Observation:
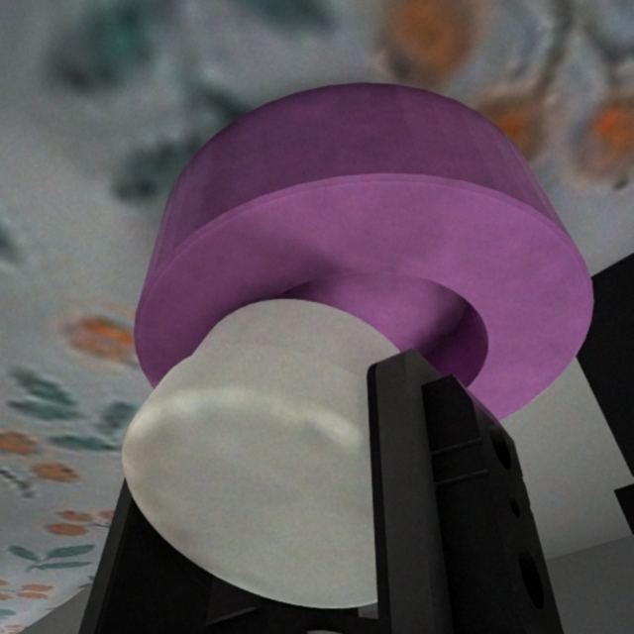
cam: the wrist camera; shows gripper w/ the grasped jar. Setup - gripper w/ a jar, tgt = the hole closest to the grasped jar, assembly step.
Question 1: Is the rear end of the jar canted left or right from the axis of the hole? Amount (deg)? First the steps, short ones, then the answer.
Leading end at (309, 399)
30 mm back along its center line: (265, 521)
If it were straight, that would be at (314, 545)
The difference has a component of 43.5 px left
At about 5.78 px/mm, that's 43.5 / 5.78 = 7.5 mm
Its rear end leans asin(7.5 / 30) = 14° that way, so its leading end points right
So: left, 14°
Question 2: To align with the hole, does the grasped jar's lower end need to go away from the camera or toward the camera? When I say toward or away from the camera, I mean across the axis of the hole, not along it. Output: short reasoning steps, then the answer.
Leading end at (309, 399), hole at (361, 365)
Gap along the axis ≈ 9.1 mm
Pushed straight in, it lands at (308, 364)
Its miss has a component of 4.4 px toward the camera
Scale that way ≈ 2.52 px/mm
Offset = 4.4 / 2.52 = 1.7 mm
So: away
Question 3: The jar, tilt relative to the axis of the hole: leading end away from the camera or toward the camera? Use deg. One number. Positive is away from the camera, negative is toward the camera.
+16
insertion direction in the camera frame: [-0.04, -0.75, 0.66]
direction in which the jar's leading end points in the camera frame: [0.24, -0.55, 0.80]
